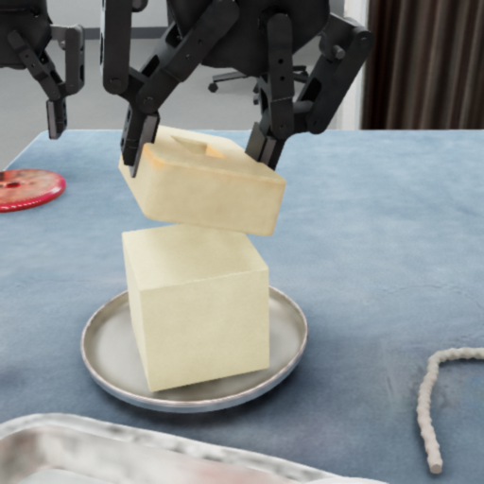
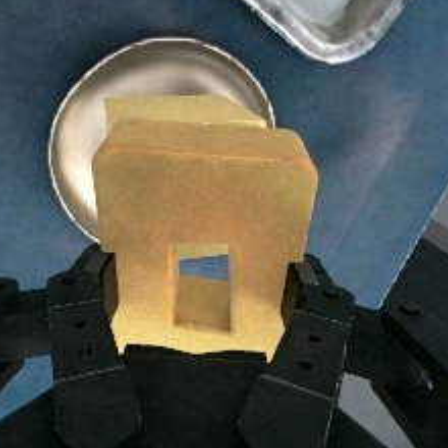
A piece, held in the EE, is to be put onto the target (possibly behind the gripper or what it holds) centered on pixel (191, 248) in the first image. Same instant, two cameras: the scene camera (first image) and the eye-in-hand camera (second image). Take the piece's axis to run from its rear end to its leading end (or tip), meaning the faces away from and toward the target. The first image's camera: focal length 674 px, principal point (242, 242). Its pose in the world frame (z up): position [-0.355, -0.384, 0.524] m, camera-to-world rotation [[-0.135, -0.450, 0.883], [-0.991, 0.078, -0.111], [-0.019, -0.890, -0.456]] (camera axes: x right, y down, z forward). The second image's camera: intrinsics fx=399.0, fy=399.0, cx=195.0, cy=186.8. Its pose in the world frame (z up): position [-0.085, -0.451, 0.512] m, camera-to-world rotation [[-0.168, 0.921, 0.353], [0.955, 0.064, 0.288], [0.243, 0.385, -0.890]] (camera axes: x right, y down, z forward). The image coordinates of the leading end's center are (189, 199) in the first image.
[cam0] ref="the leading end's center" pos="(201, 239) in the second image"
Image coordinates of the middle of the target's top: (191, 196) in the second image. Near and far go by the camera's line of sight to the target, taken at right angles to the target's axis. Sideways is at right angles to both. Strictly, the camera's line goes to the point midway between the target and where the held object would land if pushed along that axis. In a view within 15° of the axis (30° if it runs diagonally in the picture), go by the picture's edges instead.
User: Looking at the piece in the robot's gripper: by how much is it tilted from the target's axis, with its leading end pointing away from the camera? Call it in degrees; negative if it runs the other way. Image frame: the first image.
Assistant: -9
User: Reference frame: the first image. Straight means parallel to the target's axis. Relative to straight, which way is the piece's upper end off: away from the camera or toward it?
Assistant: Its upper end is off away from the camera.
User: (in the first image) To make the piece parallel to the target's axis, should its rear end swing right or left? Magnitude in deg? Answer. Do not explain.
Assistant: 15 deg left
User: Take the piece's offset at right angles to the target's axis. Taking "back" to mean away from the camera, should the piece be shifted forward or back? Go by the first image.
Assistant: forward
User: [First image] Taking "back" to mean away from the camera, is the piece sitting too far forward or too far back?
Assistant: too far back
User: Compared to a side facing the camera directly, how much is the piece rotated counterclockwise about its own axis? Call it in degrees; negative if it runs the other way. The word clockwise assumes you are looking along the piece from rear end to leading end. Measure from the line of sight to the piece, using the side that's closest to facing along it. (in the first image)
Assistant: 16
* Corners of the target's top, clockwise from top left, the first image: (120, 231), (233, 215), (270, 267), (138, 289)
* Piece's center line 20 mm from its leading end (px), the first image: (196, 165)
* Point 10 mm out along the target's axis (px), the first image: (190, 232)
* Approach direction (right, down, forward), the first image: [0.02, 0.89, 0.46]
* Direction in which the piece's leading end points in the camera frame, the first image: [-0.23, 0.93, 0.28]
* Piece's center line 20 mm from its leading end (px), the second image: (200, 271)
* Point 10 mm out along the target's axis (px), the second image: (197, 205)
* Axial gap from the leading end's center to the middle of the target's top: 26.7 mm
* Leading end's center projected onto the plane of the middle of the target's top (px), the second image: (187, 211)
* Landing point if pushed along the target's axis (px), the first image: (191, 242)
